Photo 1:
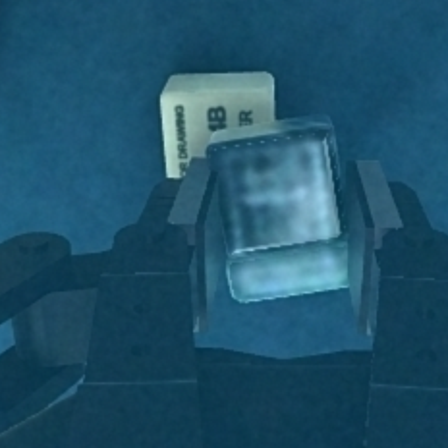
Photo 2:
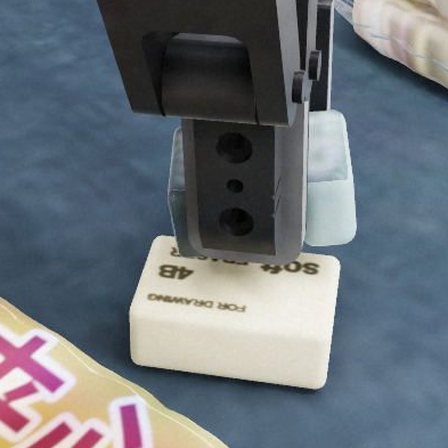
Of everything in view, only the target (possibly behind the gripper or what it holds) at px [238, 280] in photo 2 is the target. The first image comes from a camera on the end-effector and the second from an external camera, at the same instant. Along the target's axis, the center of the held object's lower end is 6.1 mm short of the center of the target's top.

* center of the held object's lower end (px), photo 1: (282, 195)
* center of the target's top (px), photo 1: (220, 172)
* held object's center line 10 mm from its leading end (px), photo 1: (282, 209)
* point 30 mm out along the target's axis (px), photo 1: (209, 235)
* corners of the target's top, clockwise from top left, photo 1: (159, 93), (272, 90), (276, 244), (173, 246)
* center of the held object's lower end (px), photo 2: (265, 215)
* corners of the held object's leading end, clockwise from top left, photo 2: (184, 187), (346, 172), (355, 247), (178, 263)
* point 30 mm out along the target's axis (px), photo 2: (244, 156)
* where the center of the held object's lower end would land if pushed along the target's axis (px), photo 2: (264, 239)
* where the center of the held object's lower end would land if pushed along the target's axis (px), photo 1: (282, 184)
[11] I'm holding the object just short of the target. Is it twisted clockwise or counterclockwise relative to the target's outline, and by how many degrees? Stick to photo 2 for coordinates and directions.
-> Counterclockwise, 8.1 degrees.
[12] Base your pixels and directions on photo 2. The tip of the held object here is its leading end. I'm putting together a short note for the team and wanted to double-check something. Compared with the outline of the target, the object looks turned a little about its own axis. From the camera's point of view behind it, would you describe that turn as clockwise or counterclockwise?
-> Counterclockwise
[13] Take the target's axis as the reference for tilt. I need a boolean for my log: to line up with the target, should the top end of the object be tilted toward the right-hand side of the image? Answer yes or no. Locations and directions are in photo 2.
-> yes
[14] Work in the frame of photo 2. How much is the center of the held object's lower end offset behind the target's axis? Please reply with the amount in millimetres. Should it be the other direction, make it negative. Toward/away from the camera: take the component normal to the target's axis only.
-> +14.1
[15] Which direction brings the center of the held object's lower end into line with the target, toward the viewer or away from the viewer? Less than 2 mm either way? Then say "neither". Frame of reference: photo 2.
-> toward
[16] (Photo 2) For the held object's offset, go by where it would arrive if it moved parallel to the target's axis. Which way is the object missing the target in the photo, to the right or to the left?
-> It's missing it to the right.
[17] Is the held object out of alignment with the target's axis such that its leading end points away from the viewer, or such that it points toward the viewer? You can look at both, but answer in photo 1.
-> away
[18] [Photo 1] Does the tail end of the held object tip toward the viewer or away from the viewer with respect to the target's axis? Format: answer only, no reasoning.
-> toward
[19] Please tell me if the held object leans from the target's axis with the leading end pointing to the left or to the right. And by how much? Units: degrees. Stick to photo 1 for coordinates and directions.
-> 1.3° right
